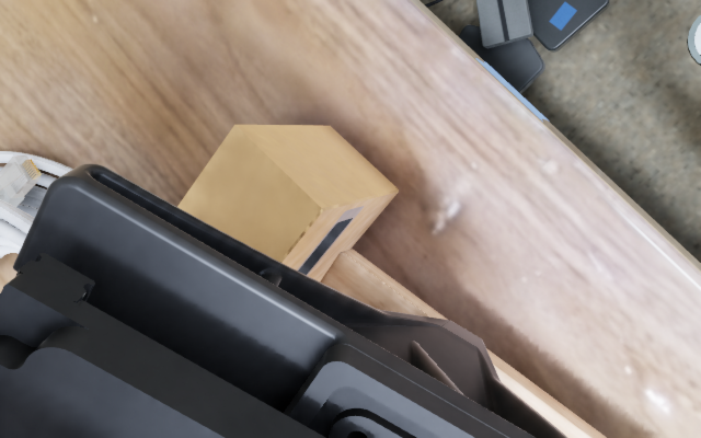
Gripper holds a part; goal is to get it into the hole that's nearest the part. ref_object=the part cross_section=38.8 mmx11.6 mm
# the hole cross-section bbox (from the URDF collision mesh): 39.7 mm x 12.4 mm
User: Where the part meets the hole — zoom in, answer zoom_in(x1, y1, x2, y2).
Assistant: zoom_in(190, 190, 400, 400)
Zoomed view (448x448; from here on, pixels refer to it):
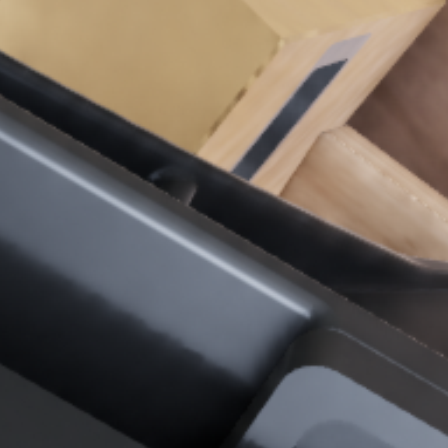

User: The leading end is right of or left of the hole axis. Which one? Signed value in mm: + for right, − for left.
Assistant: -6.1

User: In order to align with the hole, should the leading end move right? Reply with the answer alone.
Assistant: yes

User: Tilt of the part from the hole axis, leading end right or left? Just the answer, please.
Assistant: left

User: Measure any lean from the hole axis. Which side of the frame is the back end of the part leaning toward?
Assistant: Right

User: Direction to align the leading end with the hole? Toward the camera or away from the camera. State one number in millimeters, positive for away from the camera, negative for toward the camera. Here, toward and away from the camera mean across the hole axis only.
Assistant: -2.1

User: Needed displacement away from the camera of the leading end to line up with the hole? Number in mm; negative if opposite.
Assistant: -2.1

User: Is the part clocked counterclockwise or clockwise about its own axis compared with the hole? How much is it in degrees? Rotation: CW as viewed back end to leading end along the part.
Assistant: 7 degrees clockwise

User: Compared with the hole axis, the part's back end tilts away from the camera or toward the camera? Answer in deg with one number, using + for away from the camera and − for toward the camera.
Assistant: -1

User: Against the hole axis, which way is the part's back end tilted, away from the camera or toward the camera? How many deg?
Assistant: 1 degree toward

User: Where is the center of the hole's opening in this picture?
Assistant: (249, 165)

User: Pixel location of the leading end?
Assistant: (259, 235)

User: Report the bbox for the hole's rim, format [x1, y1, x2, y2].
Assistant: [150, 58, 349, 271]

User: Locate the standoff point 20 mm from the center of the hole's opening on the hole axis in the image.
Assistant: (349, 265)

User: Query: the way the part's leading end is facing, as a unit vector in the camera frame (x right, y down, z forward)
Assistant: [-0.79, -0.58, 0.21]

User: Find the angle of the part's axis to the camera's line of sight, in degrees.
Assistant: 80

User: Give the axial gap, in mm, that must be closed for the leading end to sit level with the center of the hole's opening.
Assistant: 7.7 mm

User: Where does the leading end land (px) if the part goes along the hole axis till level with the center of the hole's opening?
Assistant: (221, 197)

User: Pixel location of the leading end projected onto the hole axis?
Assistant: (287, 203)

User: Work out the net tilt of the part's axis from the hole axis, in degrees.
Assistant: 7
